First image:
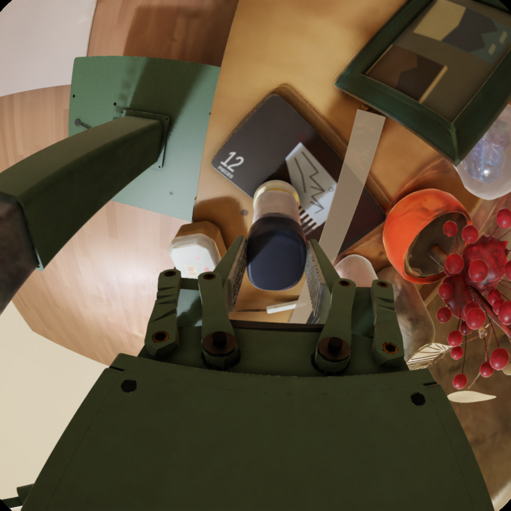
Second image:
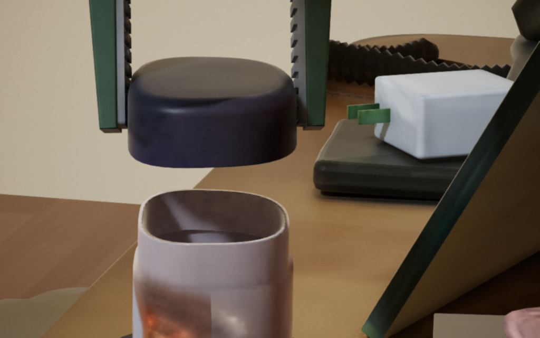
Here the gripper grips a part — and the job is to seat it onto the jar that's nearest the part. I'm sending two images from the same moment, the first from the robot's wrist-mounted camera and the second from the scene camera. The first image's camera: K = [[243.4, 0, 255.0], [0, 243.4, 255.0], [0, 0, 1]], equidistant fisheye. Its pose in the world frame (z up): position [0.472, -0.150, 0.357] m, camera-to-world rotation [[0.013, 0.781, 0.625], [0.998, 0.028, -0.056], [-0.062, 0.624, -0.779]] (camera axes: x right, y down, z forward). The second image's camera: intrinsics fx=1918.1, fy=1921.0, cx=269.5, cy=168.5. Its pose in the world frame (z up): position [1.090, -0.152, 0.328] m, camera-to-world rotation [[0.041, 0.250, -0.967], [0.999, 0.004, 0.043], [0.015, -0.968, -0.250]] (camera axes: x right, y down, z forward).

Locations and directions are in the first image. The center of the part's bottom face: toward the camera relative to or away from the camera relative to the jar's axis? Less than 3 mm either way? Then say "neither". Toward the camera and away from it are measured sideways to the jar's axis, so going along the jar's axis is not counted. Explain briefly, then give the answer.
The first image: leading end at (276, 250), jar at (276, 240)
The second image: leading end at (212, 140), jar at (213, 214)
Let g be the gap along the axis, d the offset away from the first image's camera, and s the offset to the right in the first image
s ≈ -0.2 mm
In the first image it looks 7.9 mm out along the axis: 0.57 g + 0.82 d = 7.9
In the second image it looks 20.2 mm out along the axis: 0.96 g - 0.27 d + 0.02 s = 20.2
Solving: g = 19.9 mm, d = -4.2 mm
Final answer: Toward
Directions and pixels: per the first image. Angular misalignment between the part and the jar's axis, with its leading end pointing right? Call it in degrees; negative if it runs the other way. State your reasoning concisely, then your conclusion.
Leading end at (276, 250)
10 mm back along its center line: (276, 258)
If it were straight, that would be at (276, 258)
The difference has a component of 0.1 px left
At about 1.33 px/mm, that's 0.1 / 1.33 = 0.1 mm
Its rear end leans asin(0.1 / 10) = 1° that way, so its leading end points right
Final answer: 1
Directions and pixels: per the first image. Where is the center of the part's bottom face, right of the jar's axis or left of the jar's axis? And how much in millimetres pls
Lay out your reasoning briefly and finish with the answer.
Leading end at (276, 250), jar at (276, 240)
Gap along the axis ≈ 19.8 mm
Pushed straight on, it lands at (276, 236)
Its miss has a component of 0.3 px left
Scale that way ≈ 1.17 px/mm
Offset = 0.3 / 1.17 = 0.3 mm
Final answer: Left, 0.3 mm
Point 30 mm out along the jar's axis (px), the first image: (276, 262)
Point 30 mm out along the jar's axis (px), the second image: (214, 106)
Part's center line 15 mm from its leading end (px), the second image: (212, 85)
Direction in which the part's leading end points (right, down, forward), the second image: [-0.01, 0.97, 0.26]
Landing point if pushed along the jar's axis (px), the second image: (212, 210)
